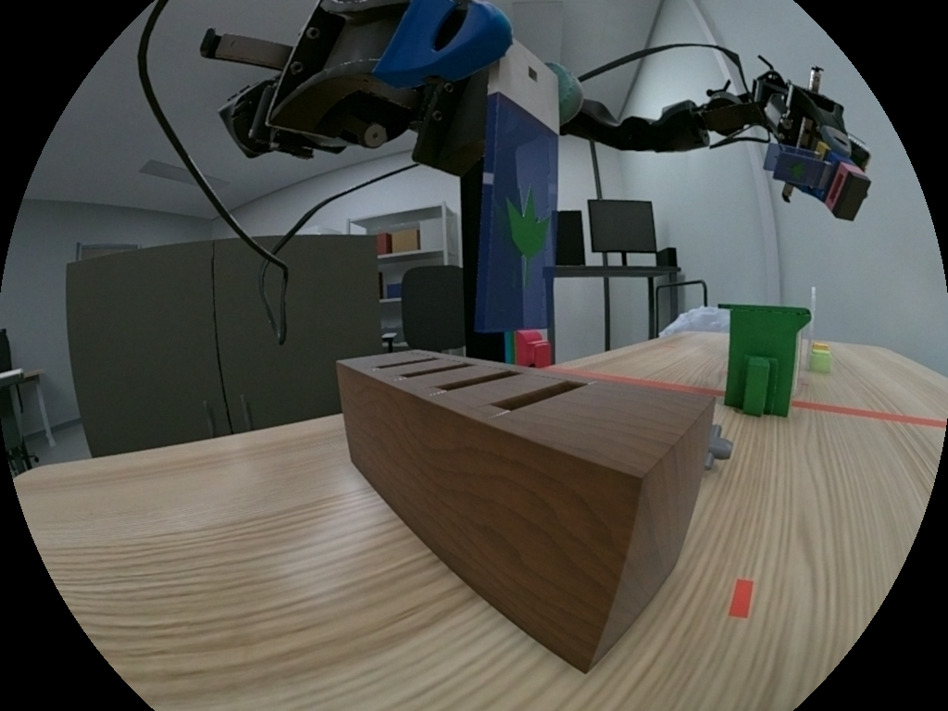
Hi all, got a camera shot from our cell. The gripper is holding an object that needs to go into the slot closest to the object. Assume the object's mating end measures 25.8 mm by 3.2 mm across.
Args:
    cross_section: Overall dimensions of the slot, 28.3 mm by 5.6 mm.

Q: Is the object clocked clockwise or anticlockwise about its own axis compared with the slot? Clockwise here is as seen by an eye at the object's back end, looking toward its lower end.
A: Anticlockwise
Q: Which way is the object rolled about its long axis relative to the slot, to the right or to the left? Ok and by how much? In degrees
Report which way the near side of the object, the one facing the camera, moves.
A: 9° right
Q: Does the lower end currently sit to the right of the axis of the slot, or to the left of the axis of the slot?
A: Left
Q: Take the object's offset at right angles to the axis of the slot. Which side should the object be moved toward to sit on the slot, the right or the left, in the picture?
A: right
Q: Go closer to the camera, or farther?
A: Farther.
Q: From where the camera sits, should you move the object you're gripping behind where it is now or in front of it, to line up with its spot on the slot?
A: Behind
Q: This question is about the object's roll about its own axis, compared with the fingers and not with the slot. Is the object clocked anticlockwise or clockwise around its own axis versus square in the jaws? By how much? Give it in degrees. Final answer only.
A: 0°
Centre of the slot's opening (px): (544, 393)
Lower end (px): (517, 330)
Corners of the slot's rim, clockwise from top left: (490, 404), (568, 380), (587, 384), (510, 410)
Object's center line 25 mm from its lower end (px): (523, 223)
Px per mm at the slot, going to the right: 4.1
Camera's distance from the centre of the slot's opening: 8.1 cm
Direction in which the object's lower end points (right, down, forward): [-0.06, 0.98, 0.19]
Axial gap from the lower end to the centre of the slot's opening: 15.8 mm
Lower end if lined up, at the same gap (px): (543, 328)
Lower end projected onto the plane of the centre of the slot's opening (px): (518, 396)
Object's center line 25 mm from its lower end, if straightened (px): (511, 223)
